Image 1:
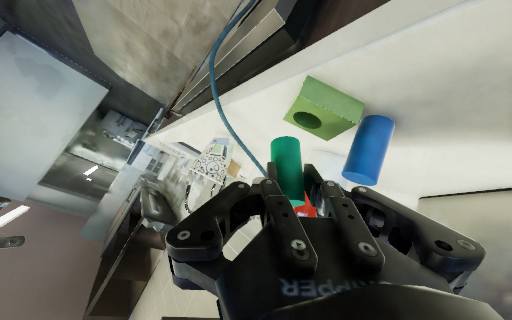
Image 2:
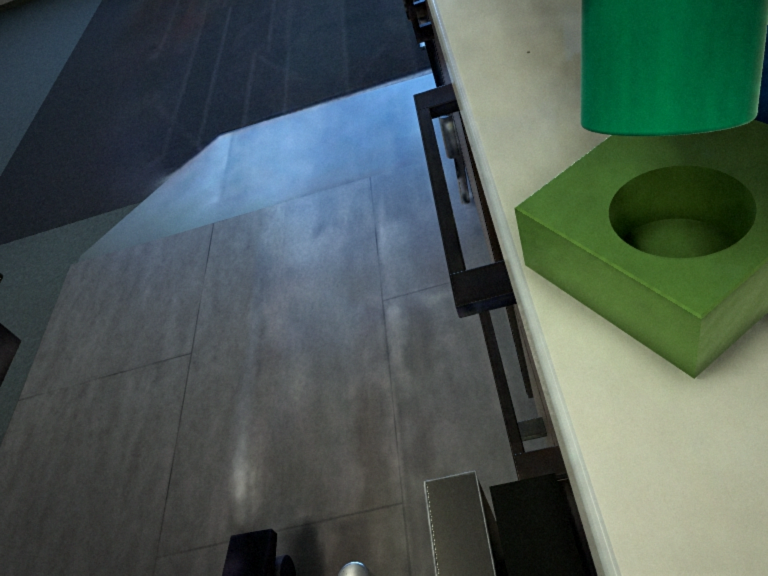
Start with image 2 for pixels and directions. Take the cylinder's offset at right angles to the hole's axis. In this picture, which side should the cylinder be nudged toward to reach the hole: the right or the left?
It should be nudged toward the right.

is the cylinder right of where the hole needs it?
no

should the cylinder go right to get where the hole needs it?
yes

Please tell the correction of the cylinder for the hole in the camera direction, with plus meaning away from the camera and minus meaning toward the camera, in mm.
+10.4 mm

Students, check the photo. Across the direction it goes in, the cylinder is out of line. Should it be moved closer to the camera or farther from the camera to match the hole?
Farther

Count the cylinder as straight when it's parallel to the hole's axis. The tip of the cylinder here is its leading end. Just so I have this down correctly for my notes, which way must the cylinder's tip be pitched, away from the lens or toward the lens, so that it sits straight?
Away

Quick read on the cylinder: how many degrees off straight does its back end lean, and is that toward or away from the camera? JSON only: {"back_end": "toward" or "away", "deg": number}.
{"back_end": "away", "deg": 27}
